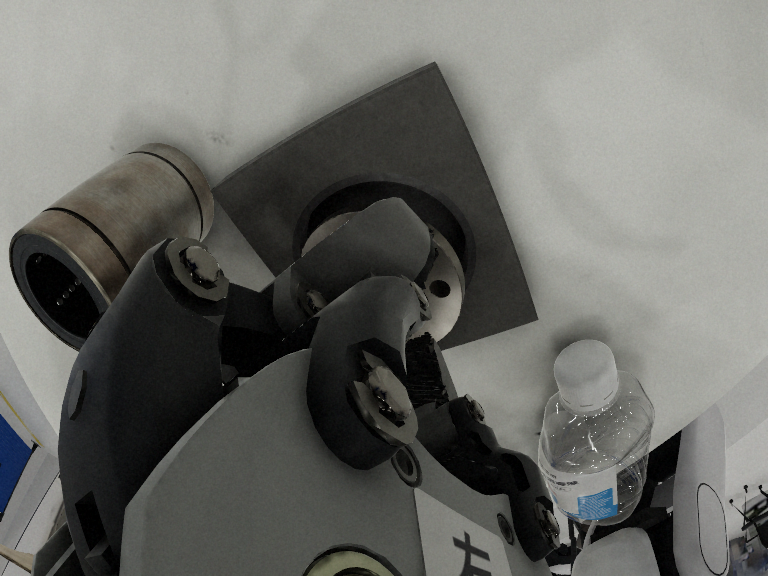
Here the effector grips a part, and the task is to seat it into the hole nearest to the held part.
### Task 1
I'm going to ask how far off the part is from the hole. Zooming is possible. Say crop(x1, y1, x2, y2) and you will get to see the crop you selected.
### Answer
crop(190, 100, 540, 450)
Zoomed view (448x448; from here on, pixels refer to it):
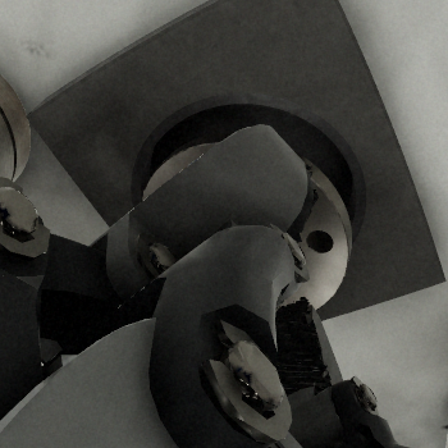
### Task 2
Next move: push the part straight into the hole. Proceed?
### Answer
Not yet. Swing the part's rear end 12.5° to the right, pivoting on its leading end. Then guide it straight in.
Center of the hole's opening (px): (246, 205)
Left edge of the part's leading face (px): (149, 203)
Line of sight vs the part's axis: 39.4°
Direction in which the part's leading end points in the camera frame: [0.29, -0.58, 0.76]
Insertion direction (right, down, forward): [0.08, -0.61, 0.79]
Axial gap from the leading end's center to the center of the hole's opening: 10.8 mm
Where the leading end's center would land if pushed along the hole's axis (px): (249, 207)
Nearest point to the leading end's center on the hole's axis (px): (243, 228)
